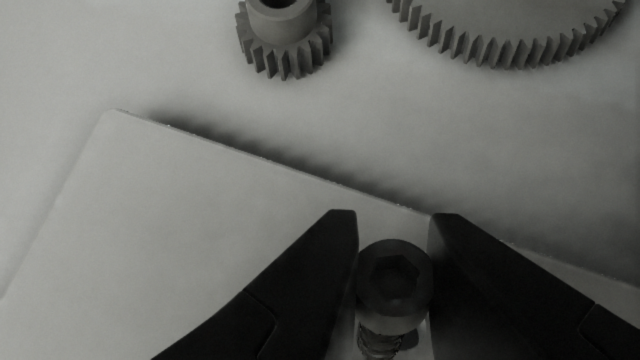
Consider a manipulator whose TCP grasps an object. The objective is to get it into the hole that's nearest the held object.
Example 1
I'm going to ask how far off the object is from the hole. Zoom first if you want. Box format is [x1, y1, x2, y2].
[290, 180, 470, 360]
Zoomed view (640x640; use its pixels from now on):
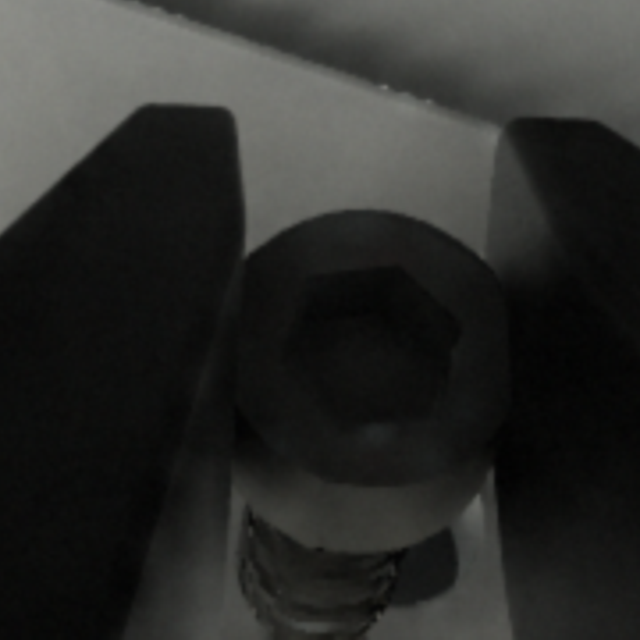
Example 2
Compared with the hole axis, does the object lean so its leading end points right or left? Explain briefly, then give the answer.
Leading end at (314, 569)
20 mm back along its center line: (352, 419)
If it were straight, that would be at (332, 494)
The difference has a component of 22.9 px right
At about 23.54 px/mm, that's 22.9 / 23.54 = 1.0 mm
Its upper end leans asin(1.0 / 20) = 3° that way, so its leading end points left
Answer: Left
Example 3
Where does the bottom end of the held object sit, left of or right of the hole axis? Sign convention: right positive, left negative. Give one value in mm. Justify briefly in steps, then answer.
Leading end at (314, 569), hole at (396, 517)
Gap along the axis ≈ 8.0 mm
Pushed straight in, it lands at (309, 593)
Its miss has a component of 89.5 px left
Scale that way ≈ 19.0 px/mm
Offset = 89.5 / 19.0 = 4.7 mm
Answer: -4.7
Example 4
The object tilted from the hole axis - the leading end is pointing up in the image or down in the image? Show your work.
Leading end at (314, 569)
20 mm back along its center line: (352, 419)
If it were straight, that would be at (332, 494)
The difference has a component of 76.9 px up in the image
At about 23.4 px/mm, that's 76.9 / 23.4 = 3.3 mm
Its upper end leans asin(3.3 / 20) = 9° that way, so its leading end points down in the image
Answer: Down
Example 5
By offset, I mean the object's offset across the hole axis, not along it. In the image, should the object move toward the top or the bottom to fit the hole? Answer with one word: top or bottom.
top
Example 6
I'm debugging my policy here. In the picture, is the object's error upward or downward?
Downward
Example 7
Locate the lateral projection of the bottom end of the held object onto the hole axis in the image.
(406, 489)
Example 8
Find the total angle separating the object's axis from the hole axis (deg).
10°
